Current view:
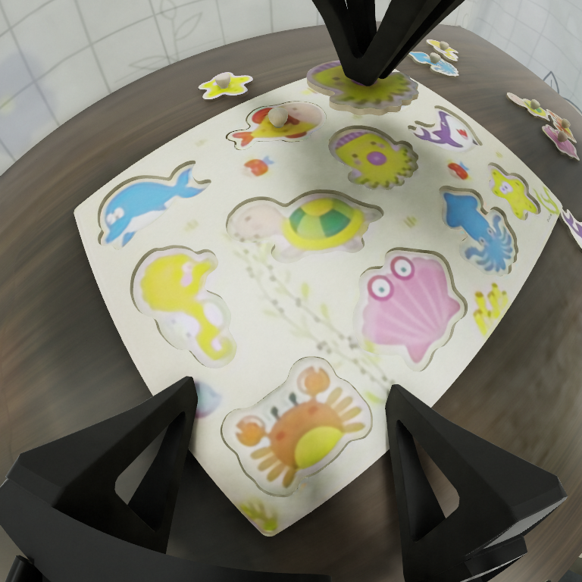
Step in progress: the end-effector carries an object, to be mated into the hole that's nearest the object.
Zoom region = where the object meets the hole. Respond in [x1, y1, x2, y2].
[260, 30, 520, 290]
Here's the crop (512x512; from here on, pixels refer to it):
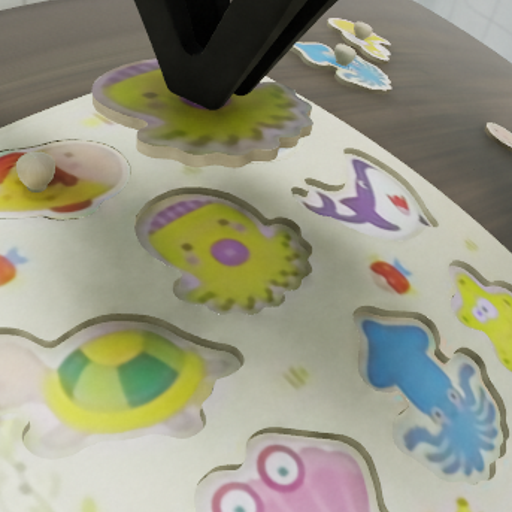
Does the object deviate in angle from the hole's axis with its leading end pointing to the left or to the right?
Right
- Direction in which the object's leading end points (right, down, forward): [0.08, 0.37, 0.92]
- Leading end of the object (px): [203, 110]
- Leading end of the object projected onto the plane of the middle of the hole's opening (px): [178, 235]
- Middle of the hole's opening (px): [227, 245]
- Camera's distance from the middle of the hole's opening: 18.9 cm
